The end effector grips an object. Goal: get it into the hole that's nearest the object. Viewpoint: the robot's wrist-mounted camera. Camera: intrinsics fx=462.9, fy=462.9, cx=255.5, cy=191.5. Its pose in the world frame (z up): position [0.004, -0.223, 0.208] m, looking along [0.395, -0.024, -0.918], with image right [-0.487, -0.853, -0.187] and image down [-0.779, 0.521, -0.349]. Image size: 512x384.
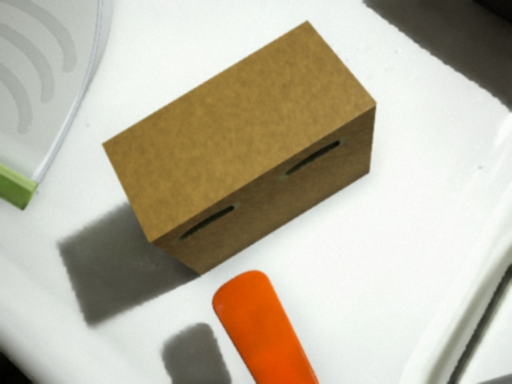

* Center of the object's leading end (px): (233, 278)
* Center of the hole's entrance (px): (205, 223)
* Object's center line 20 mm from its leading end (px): (259, 328)
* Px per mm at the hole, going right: 2.8
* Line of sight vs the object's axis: 75 deg
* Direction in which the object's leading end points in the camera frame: [-0.47, -0.79, 0.39]
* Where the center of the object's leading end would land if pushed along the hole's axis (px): (208, 233)

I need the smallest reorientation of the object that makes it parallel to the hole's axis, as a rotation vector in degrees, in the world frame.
[0, 0, 1]

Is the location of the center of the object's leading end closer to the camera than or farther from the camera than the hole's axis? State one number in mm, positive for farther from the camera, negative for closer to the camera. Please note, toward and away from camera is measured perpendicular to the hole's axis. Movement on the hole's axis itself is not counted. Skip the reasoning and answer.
10.5

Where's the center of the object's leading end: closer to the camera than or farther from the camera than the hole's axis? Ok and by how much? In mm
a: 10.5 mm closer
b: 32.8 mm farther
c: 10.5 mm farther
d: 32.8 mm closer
c

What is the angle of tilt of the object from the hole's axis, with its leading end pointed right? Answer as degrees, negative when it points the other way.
1

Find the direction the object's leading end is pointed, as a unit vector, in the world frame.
[1.00, -0.02, 0.00]

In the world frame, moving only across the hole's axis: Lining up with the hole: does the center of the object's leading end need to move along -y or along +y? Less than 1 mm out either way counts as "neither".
-y
